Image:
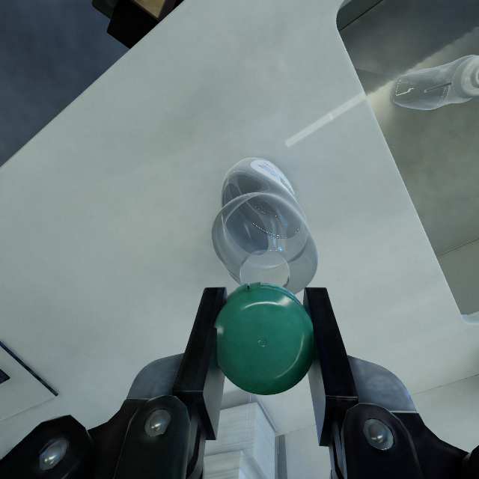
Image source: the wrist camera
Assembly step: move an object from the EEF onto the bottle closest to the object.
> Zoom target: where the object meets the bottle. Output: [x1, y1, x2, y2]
[150, 220, 370, 440]
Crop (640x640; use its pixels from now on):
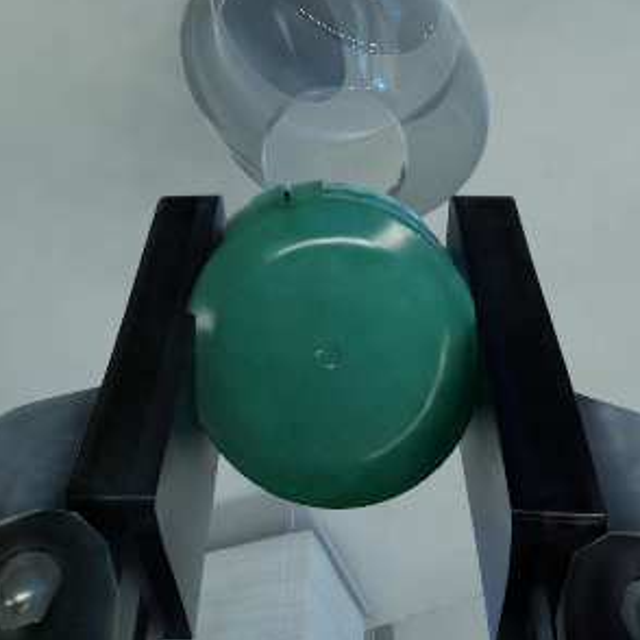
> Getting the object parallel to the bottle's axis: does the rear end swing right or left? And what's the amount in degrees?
Right, 1 deg
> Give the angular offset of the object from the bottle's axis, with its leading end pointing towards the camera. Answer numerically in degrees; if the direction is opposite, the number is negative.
-28
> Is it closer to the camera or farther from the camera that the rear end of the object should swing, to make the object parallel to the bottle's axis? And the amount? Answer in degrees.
Farther, 28 deg
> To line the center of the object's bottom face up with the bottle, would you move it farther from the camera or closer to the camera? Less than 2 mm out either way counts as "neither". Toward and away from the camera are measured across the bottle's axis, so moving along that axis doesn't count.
neither
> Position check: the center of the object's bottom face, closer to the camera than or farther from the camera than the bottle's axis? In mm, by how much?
Farther, 0.1 mm
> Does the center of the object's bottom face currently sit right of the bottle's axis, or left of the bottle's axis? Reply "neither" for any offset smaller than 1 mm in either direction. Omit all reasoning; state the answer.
neither
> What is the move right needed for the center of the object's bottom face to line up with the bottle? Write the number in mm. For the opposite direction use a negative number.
-0.2
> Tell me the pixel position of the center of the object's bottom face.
(333, 307)
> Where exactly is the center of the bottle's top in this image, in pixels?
(334, 150)
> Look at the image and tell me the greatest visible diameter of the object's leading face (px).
258 px
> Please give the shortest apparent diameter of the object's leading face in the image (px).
246 px
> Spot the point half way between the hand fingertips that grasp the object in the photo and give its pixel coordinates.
(332, 254)
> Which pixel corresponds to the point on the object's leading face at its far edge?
(330, 437)
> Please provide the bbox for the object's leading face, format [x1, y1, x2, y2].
[211, 181, 460, 437]
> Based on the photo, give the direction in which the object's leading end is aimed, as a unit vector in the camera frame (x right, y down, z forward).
[0.11, 0.11, 0.99]
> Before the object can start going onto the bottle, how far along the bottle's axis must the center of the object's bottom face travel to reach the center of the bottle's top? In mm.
38.8 mm
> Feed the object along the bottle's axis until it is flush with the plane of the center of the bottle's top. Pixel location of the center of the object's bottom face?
(335, 150)
